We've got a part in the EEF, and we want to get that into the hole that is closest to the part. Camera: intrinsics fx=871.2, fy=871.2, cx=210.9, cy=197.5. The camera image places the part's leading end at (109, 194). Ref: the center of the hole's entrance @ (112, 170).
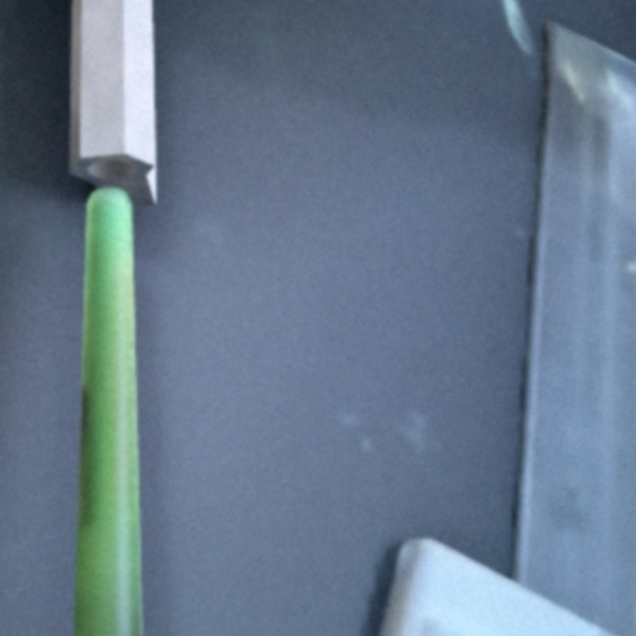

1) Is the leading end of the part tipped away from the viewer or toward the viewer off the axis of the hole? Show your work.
If it were straight, the part would be seen about 69° from end-on
It's seen about 59° from end-on
Its tail end leans 69 - 59 = 10° toward the viewer, so its leading end points away from the viewer
Answer: Away
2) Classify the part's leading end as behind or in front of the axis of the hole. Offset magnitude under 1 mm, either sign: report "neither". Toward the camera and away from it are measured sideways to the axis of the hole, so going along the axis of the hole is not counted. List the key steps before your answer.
Leading end at (109, 194), hole at (112, 170)
Gap along the axis ≈ 6.1 mm
Pushed straight in, it lands at (109, 163)
Its miss has a component of 6.5 px toward the viewer
Scale that way ≈ 2.07 px/mm
Offset = 6.5 / 2.07 = 3.1 mm
Answer: In front
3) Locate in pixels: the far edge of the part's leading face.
(109, 204)
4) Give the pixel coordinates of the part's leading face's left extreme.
(88, 194)
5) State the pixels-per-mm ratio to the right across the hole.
5.3
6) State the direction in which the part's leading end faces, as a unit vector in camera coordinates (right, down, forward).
[-0.06, -0.86, 0.51]
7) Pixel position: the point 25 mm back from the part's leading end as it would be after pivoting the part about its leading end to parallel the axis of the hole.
(109, 329)
